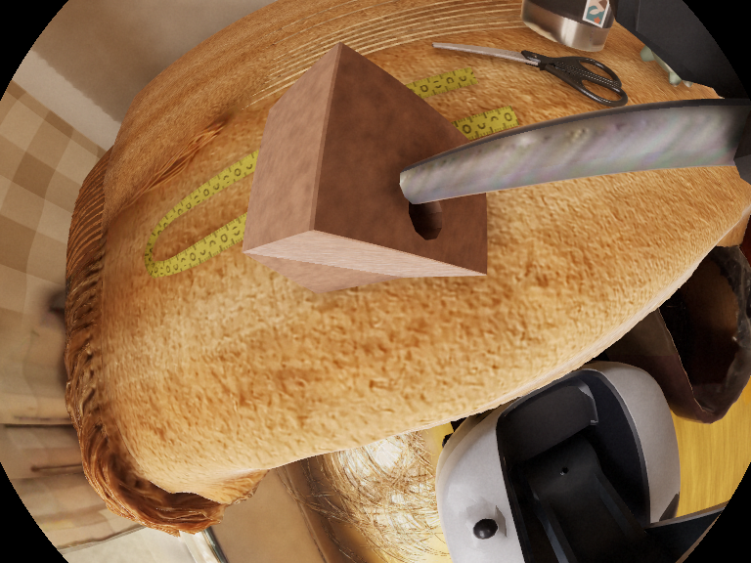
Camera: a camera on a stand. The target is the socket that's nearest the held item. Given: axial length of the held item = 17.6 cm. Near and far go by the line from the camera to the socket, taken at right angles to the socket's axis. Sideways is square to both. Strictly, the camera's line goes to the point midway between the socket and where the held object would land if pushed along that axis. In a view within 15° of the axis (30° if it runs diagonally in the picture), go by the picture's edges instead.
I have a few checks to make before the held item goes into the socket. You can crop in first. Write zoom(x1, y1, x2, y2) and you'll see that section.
zoom(280, 0, 610, 330)
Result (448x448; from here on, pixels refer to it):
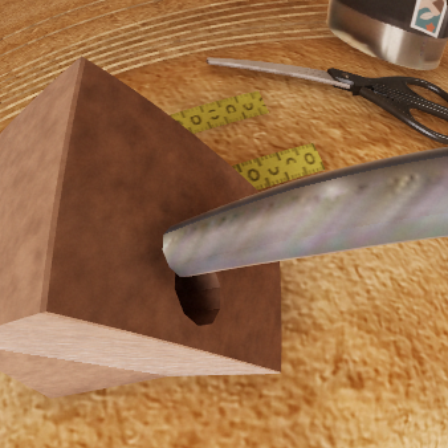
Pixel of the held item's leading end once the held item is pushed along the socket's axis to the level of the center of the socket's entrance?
(162, 256)
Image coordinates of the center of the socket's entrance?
(199, 287)
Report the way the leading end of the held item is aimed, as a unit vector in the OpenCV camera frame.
[-0.69, 0.02, 0.72]
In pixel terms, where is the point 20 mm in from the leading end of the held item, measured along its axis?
(279, 224)
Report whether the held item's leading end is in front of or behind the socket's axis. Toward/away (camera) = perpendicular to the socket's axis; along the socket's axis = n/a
in front
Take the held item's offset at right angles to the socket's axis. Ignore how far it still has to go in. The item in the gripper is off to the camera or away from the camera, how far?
To the camera, 9.4 mm.
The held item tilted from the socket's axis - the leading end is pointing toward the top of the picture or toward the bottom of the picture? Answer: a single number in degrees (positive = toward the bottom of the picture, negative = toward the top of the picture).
1
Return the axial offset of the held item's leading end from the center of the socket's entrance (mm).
4.2 mm
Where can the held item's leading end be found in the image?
(180, 251)
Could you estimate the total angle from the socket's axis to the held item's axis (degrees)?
1 deg
